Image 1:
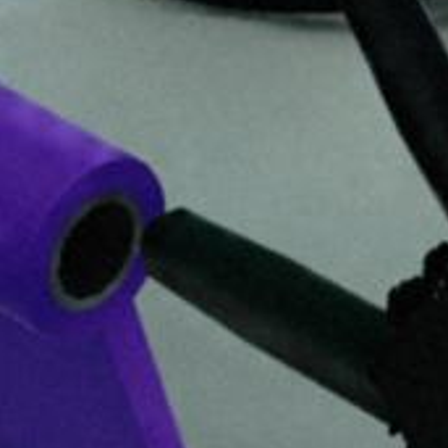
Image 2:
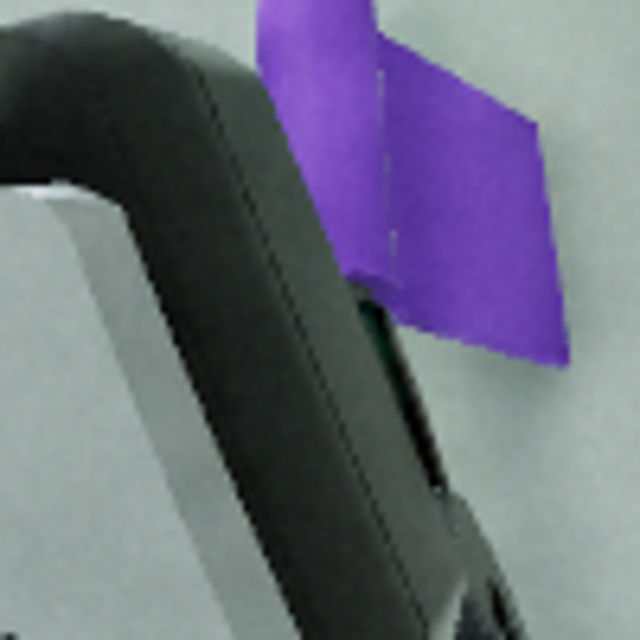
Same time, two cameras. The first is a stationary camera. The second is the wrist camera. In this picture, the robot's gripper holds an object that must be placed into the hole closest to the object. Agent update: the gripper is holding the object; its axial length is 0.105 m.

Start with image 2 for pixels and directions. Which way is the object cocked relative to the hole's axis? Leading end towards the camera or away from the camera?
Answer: Towards
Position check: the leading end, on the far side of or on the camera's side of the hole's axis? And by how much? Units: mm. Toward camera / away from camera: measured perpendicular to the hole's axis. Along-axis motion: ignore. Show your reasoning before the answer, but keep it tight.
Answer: Image 2: leading end at (359, 304), hole at (329, 295)
Image 1: leading end at (150, 232), hole at (96, 250)
Let g be the gap along the axis, d the offset away from image 2's camera, and s the offset to the right in image 2
s ≈ 4.4 mm
In image 2 it looks 1.5 mm out along the axis: 0.93 g + 0.36 d = 1.5
In image 1 it looks -4.5 mm across the axis (down is positive): 0.94 d - 0.35 s = -4.5
Solving: g = 2.8 mm, d = -3.1 mm
So: 3.1 mm to the camera's side
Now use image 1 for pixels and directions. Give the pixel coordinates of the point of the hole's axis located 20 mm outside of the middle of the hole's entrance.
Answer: (231, 328)
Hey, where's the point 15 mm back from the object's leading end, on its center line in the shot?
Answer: (266, 297)
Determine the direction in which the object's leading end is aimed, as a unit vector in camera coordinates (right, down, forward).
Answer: [-0.82, -0.48, 0.32]
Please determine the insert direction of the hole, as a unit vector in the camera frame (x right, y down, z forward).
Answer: [-0.72, -0.44, 0.53]
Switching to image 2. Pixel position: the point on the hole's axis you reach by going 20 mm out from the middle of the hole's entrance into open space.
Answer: (336, 420)
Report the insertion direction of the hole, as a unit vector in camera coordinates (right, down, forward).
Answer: [-0.06, -0.88, 0.48]
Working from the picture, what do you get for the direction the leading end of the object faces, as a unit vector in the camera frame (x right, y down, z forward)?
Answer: [-0.28, -0.88, 0.39]
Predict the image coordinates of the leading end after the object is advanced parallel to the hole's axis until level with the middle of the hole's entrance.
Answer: (358, 286)
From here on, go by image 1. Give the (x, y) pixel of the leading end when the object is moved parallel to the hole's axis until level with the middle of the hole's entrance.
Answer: (132, 222)
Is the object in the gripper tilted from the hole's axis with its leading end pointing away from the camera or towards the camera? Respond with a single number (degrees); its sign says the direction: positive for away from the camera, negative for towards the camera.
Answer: -14
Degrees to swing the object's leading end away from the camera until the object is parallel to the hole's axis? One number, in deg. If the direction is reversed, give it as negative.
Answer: 14
